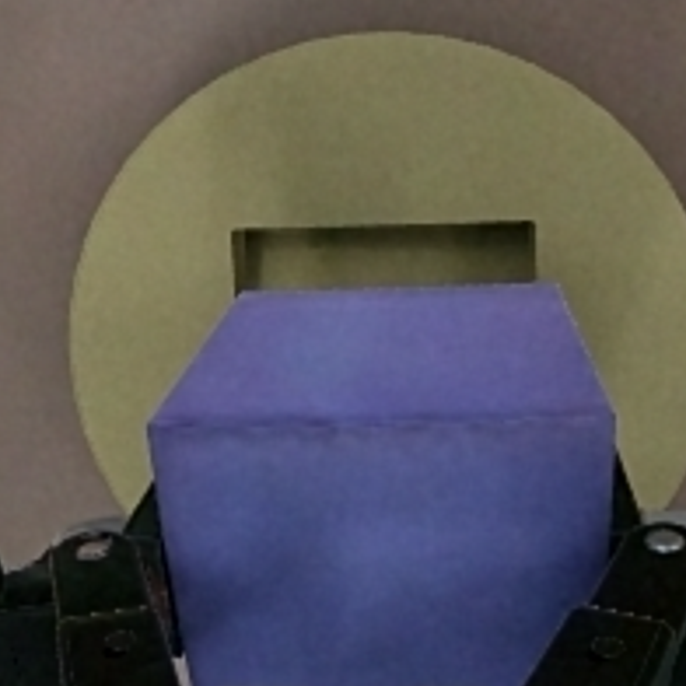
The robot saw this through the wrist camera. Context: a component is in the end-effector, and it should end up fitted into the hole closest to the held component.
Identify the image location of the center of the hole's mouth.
(387,374)
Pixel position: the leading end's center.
(403,434)
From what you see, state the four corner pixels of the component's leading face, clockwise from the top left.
(238,290), (557,280), (552,557), (267,562)
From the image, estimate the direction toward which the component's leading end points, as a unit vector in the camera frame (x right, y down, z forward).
[0.07, -0.17, 0.98]
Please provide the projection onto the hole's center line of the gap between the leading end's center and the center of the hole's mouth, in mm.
22 mm
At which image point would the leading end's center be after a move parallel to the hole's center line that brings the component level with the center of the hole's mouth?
(406,396)
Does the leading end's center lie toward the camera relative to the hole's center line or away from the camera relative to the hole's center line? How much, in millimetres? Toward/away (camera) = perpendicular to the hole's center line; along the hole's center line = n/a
Away, 5 mm
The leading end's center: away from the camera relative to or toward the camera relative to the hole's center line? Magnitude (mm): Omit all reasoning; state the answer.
Away, 5 mm
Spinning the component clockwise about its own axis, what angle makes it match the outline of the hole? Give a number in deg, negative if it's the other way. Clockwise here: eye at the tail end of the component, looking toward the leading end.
+1
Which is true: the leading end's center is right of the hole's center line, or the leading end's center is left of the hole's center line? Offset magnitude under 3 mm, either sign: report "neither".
Right
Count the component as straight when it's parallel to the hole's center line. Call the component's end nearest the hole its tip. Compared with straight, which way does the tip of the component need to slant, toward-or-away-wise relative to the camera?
Away from the camera
